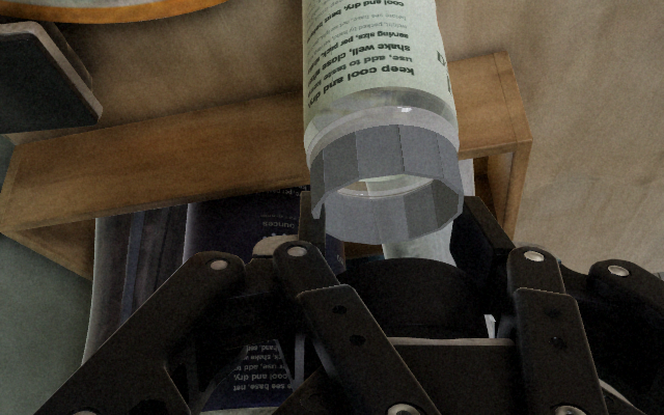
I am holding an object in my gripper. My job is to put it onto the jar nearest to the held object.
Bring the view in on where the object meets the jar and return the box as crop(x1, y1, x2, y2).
crop(200, 115, 500, 415)
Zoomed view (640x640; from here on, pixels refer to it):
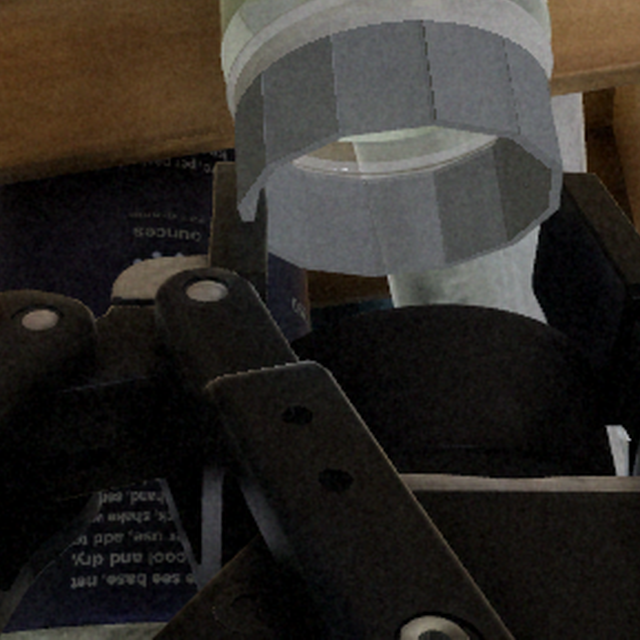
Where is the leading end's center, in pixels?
x=417, y=403
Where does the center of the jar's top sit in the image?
x=401, y=207
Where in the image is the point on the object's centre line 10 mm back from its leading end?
x=425, y=469
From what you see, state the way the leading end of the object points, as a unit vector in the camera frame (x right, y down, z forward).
[-0.02, -0.76, 0.65]
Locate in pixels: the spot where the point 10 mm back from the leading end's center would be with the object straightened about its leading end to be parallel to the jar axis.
x=425, y=474
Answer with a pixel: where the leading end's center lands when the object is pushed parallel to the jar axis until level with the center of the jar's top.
x=402, y=271
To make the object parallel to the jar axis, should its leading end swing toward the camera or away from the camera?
toward
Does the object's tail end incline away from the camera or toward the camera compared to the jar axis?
toward
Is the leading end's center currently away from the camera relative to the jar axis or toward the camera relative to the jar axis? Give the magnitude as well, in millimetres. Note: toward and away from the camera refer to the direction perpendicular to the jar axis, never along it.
away, 20.3 mm
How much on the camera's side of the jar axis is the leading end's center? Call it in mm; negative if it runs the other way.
-20.3
